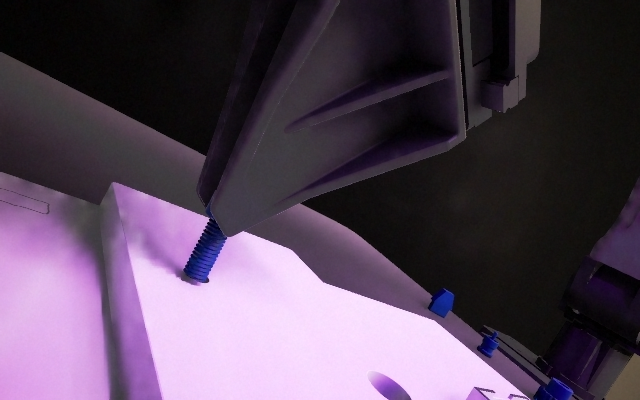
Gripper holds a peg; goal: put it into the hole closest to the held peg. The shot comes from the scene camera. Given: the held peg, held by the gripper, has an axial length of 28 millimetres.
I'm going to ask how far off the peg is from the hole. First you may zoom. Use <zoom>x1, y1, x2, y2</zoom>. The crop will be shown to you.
<zoom>150, 210, 250, 310</zoom>
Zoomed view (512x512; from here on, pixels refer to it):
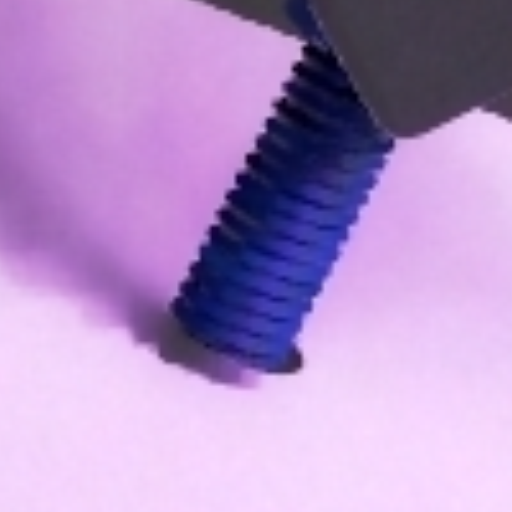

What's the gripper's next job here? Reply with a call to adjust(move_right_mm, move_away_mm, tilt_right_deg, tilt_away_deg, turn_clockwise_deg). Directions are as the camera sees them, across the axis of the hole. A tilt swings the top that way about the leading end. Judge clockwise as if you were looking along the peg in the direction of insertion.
adjust(0.7, 6.3, 2, -2, 0)

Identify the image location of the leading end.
(226, 335)

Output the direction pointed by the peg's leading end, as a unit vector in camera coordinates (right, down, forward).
[-0.46, 0.89, 0.04]

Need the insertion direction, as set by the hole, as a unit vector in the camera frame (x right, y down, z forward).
[-0.49, 0.87, 0.07]

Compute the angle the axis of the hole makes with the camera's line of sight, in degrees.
69.0 degrees

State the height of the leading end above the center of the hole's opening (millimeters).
2 mm

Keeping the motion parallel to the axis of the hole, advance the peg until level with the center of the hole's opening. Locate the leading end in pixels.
(211, 362)

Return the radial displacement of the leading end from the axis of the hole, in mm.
6 mm
